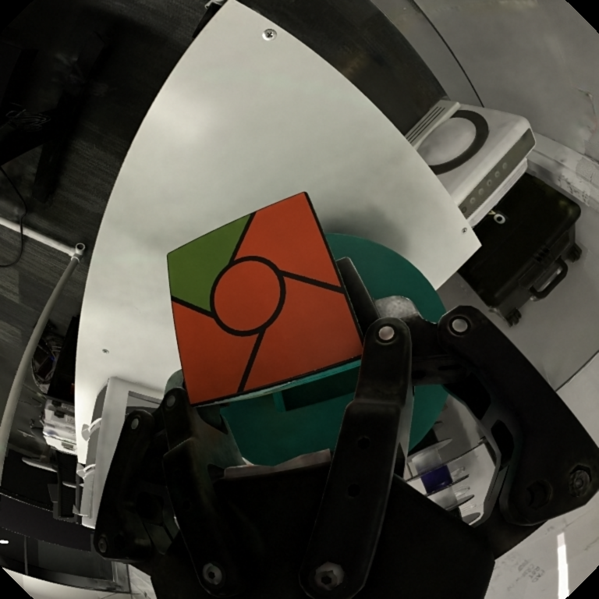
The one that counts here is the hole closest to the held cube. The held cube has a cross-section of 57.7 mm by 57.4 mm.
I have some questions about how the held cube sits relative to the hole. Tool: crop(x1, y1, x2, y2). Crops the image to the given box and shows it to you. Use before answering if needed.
crop(120, 190, 450, 520)
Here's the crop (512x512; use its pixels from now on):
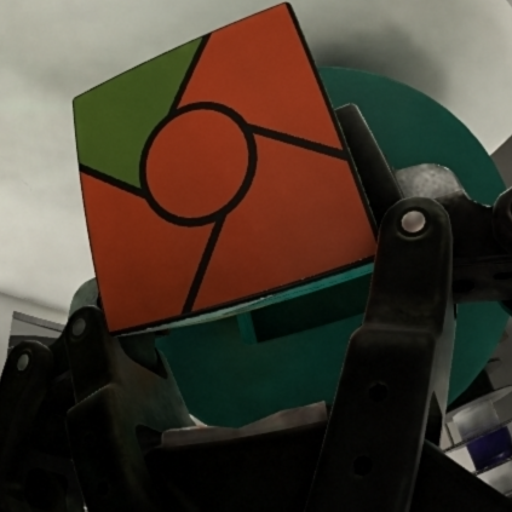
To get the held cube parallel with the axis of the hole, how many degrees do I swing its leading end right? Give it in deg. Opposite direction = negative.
-9
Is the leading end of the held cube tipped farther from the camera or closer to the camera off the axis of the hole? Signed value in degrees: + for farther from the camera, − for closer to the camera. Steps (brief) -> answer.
Leading end at (269, 211)
50 mm back along its center line: (209, 172)
If it were straight, that would be at (236, 125)
The difference has a component of 33.8 px closer to the camera
At about 3.91 px/mm, that's 33.8 / 3.91 = 8.6 mm
Its tail end leans asin(8.6 / 50) = 10° that way, so its leading end points farther from the camera
=> +10
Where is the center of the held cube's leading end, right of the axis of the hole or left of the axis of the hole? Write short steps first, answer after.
Leading end at (269, 211), hole at (312, 232)
Gap along the axis ≈ 10.7 mm
Pushed straight in, it lands at (273, 222)
Its miss has a component of 34.6 px left
Scale that way ≈ 2.94 px/mm
Offset = 34.6 / 2.94 = 11.8 mm
=> Left
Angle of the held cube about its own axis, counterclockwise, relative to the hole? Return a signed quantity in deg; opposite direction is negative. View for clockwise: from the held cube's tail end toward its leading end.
0
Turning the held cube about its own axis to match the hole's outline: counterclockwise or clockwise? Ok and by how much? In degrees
0°
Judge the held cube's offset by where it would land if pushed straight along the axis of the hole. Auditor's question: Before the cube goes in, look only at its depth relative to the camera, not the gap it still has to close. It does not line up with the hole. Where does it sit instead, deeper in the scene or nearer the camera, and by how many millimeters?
Deeper in the scene, 7.2 mm
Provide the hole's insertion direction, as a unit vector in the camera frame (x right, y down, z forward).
[0.12, 0.46, 0.88]
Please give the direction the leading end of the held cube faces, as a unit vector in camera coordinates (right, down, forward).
[0.23, 0.26, 0.94]
